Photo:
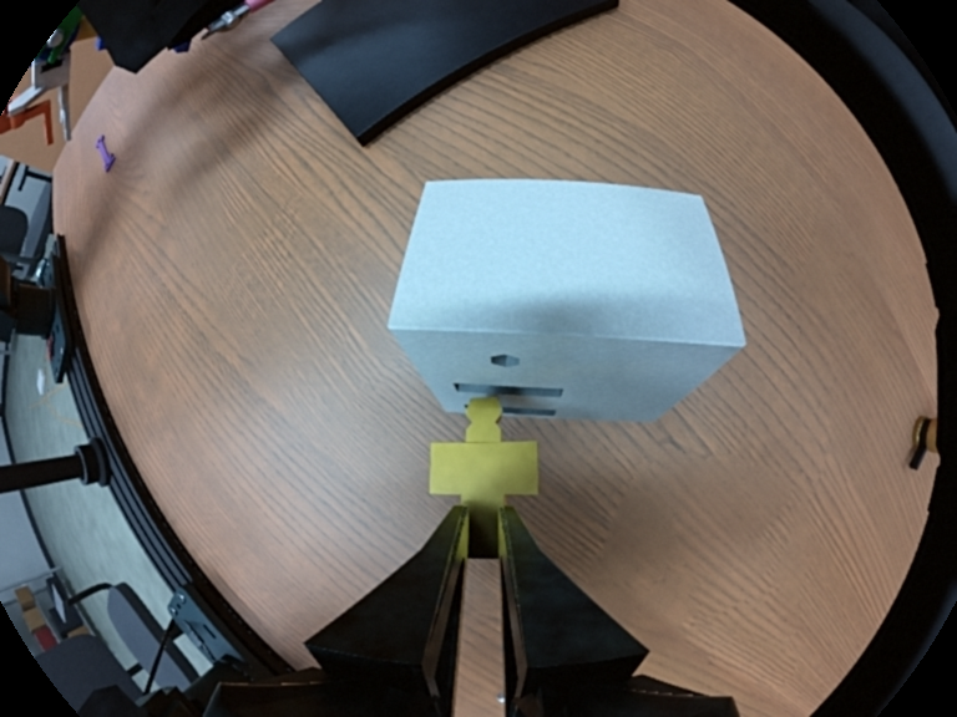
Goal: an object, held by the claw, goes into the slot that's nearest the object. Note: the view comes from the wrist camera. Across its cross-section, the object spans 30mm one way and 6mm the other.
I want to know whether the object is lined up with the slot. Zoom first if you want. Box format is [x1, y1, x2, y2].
[350, 340, 610, 600]
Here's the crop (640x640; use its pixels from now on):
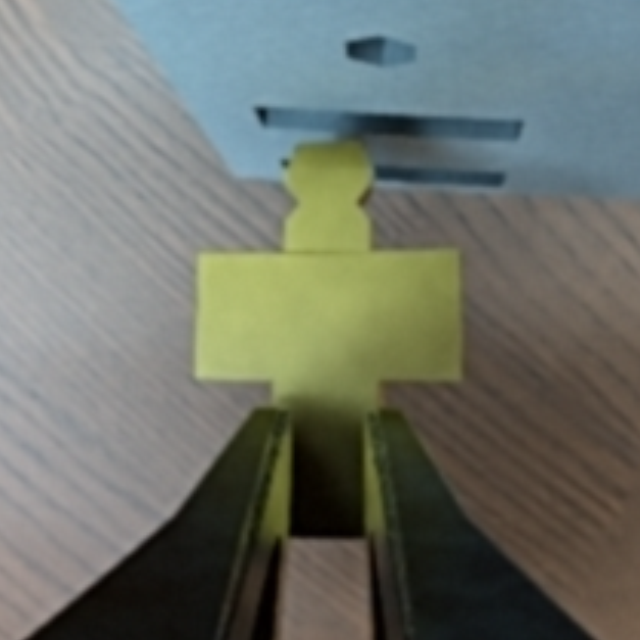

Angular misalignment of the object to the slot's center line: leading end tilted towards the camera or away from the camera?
towards

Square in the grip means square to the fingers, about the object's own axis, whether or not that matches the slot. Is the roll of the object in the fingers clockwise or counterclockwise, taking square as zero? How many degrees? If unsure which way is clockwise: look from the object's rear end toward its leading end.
counterclockwise, 7 degrees

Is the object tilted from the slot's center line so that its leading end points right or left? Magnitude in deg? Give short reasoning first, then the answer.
Leading end at (330, 143)
30 mm back along its center line: (329, 398)
If it were straight, that would be at (305, 397)
The difference has a component of 23.9 px right
At about 8.94 px/mm, that's 23.9 / 8.94 = 2.7 mm
Its rear end leans asin(2.7 / 30) = 5° that way, so its leading end points left
Final answer: left, 5 degrees

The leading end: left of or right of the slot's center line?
left

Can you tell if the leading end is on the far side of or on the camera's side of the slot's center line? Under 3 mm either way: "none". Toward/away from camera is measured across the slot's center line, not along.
none

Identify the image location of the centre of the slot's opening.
(388, 124)

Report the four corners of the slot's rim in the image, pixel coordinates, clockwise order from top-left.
(252, 105), (525, 120), (518, 141), (262, 127)

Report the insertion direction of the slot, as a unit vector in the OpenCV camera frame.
[0.10, -0.91, 0.39]

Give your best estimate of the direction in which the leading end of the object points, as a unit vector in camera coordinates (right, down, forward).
[0.01, -0.94, 0.34]

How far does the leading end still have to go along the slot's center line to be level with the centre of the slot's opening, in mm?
3.1 mm

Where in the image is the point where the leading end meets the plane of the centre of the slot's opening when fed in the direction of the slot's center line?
(333, 119)

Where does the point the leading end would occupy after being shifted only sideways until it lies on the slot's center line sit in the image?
(386, 149)

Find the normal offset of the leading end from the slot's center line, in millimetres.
6.7 mm

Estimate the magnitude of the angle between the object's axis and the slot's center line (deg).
6 degrees
